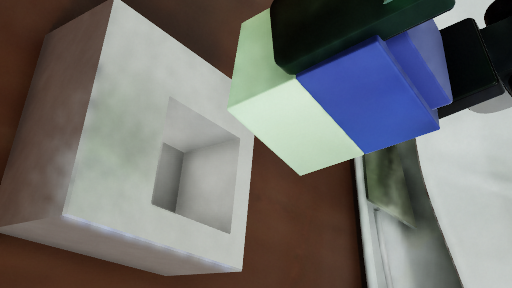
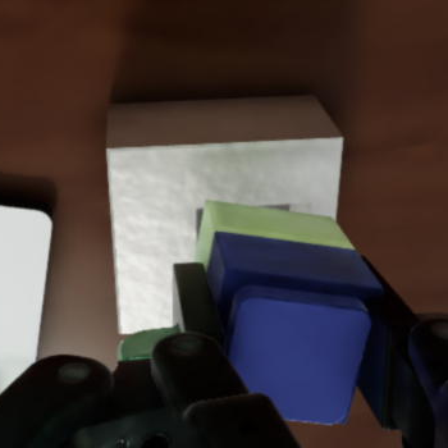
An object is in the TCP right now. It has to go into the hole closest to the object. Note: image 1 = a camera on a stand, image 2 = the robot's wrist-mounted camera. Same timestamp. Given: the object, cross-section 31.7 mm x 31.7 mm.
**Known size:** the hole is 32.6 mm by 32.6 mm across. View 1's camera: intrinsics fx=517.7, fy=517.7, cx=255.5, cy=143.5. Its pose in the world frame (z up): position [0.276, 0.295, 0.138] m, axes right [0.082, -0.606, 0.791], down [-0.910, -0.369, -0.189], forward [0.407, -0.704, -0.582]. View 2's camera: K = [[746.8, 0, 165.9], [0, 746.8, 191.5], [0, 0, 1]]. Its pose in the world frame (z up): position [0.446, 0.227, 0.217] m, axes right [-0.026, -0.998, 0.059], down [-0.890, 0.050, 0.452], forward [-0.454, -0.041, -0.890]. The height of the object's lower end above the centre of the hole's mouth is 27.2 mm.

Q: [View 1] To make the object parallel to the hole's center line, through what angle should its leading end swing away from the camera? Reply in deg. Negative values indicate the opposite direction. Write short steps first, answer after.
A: Leading end at [270, 99]
30 mm back along its center line: [370, 55]
If it were straight, that would be at [371, 69]
The difference has a component of 3.1 px further from the camera
At about 1.58 px/mm, that's 3.1 / 1.58 = 2.0 mm
Its back end leans asin(2.0 / 30) = 4° that way, so its leading end points nearer to the camera
=> 4
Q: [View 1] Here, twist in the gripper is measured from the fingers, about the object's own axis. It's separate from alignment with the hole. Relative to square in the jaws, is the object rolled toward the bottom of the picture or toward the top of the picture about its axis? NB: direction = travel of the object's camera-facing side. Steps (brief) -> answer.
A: Across its leading end, its midline runs from [233, 63] to [302, 131]
Square in the fingers, that would run from [233, 71] to [302, 123]
So it's rolled about 10° toward the top of the picture
=> Up
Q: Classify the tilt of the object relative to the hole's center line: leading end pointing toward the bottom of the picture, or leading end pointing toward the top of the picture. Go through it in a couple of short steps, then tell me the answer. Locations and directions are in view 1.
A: Leading end at [270, 99]
30 mm back along its center line: [370, 55]
If it were straight, that would be at [371, 69]
The difference has a component of 14.2 px toward the top of the picture
At about 4.17 px/mm, that's 14.2 / 4.17 = 3.4 mm
Its back end leans asin(3.4 / 30) = 7° that way, so its leading end points toward the bottom of the picture
=> Down
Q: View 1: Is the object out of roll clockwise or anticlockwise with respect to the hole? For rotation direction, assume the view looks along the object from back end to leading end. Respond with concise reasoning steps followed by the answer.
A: Across its leading end, its midline runs from [233, 63] to [302, 131]
Matched to the hole, that would run from [233, 72] to [302, 122]
So it's rolled about 11° clockwise
=> Clockwise
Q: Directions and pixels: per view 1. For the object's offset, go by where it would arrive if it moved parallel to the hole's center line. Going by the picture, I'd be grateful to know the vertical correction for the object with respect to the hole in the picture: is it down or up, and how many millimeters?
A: Down, 13.6 mm
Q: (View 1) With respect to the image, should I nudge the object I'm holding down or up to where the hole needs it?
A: down
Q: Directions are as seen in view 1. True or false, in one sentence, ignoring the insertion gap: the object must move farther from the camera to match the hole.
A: False, it must not move farther from the camera.
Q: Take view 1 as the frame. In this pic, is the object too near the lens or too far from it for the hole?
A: Too far
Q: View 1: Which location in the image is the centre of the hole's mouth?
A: [200, 167]
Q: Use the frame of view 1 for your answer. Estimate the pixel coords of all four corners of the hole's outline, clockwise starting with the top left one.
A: [169, 95], [240, 138], [230, 234], [150, 204]
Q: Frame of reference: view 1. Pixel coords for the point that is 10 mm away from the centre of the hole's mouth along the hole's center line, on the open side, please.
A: [226, 161]
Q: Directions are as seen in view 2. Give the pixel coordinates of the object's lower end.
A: [256, 266]
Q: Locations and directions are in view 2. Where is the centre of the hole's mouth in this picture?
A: [252, 255]
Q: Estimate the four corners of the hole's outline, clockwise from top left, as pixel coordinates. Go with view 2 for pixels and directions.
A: [196, 208], [311, 202], [305, 298], [196, 304]
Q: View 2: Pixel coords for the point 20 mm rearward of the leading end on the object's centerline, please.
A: [271, 305]
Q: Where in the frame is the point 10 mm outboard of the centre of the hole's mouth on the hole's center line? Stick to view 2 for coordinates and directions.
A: [258, 274]
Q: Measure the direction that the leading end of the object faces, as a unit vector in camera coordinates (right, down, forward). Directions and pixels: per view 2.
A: [-0.05, -0.33, 0.94]
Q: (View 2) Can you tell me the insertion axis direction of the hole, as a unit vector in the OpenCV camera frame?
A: [-0.06, -0.45, 0.89]
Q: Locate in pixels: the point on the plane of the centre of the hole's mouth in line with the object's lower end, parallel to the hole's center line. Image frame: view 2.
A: [240, 214]
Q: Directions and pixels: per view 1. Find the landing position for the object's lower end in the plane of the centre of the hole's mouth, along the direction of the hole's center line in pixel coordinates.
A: [198, 121]
